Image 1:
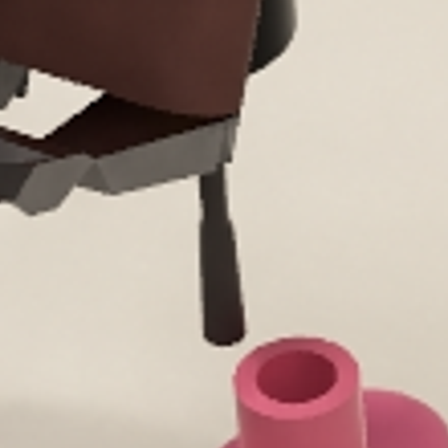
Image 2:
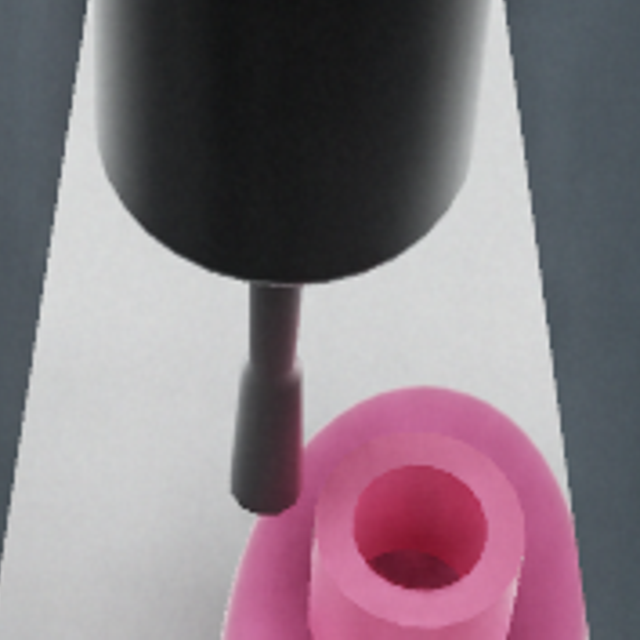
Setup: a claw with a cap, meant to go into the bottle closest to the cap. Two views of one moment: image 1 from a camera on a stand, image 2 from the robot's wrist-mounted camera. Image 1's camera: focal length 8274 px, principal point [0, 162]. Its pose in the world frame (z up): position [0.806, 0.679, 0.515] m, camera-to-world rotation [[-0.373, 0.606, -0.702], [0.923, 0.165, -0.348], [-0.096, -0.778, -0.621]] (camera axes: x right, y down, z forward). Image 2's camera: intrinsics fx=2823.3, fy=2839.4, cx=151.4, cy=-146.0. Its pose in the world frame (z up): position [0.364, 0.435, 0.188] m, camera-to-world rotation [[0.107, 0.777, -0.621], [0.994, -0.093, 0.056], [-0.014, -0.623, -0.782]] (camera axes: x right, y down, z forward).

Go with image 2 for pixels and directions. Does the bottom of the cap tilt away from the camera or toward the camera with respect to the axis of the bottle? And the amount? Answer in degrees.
Toward, 1 degree

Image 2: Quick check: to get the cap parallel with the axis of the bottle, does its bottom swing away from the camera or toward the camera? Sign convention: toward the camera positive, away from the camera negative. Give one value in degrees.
-1

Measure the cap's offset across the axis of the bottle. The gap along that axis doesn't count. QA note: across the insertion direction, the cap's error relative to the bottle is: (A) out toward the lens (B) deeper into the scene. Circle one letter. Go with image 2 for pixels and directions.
B

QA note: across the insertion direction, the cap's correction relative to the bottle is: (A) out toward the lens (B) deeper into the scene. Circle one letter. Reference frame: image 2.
A

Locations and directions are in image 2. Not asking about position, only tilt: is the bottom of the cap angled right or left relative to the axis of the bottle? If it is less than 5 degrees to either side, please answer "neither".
neither

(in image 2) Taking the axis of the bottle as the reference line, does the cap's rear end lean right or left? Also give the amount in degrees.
0 degrees
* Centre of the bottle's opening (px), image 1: [296, 377]
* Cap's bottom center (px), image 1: [224, 332]
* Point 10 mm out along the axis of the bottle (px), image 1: [288, 289]
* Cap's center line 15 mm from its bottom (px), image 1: [213, 198]
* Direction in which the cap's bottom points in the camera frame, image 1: [0.08, 0.79, 0.61]
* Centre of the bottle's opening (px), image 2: [419, 527]
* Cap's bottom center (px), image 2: [265, 482]
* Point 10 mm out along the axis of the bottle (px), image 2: [431, 439]
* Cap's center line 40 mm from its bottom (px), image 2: [289, 37]
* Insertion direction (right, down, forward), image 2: [0.01, 0.62, 0.78]
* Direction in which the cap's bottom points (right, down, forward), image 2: [0.01, 0.64, 0.77]
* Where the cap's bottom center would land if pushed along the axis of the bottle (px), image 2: [265, 489]
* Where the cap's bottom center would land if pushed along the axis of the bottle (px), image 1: [225, 339]
